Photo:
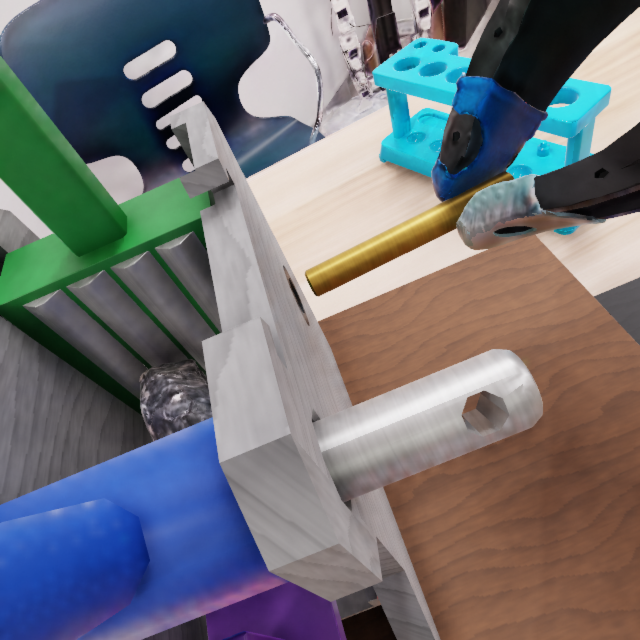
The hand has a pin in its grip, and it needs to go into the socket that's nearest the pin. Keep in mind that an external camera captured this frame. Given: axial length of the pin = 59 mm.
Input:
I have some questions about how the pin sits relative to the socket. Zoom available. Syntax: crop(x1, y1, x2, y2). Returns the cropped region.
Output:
crop(260, 190, 450, 380)
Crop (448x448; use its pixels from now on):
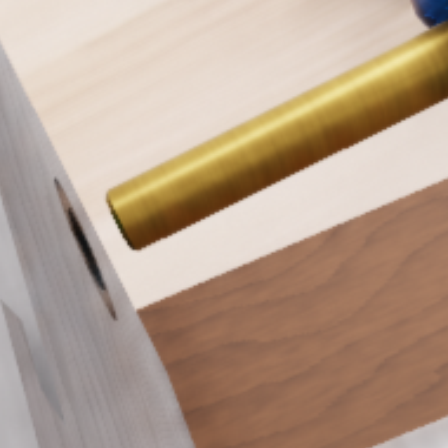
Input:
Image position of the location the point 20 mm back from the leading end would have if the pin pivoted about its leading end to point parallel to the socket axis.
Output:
(278, 157)
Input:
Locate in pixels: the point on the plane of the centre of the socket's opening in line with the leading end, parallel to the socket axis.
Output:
(80, 238)
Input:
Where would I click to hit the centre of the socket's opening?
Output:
(84, 249)
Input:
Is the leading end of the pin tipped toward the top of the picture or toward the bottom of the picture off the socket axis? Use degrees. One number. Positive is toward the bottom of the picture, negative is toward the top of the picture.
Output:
4
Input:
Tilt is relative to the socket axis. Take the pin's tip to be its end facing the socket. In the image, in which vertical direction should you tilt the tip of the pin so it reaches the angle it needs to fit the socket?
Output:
Up
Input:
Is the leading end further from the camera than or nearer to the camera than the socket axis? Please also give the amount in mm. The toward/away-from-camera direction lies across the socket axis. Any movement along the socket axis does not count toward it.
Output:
Can't tell exactly from this view: probably between 1.0 mm nearer and 13.0 mm further. A closer look or another angle would help.
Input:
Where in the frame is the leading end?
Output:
(118, 223)
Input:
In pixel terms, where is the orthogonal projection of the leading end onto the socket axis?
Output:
(122, 234)
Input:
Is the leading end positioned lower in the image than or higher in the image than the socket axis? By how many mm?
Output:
1.4 mm higher
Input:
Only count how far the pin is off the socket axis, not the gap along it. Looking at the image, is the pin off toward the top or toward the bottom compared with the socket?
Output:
It's off toward the top of the image.
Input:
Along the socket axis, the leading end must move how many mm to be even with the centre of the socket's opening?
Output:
4.7 mm
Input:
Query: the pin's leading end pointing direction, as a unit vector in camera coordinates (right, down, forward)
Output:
[-0.89, 0.44, 0.09]
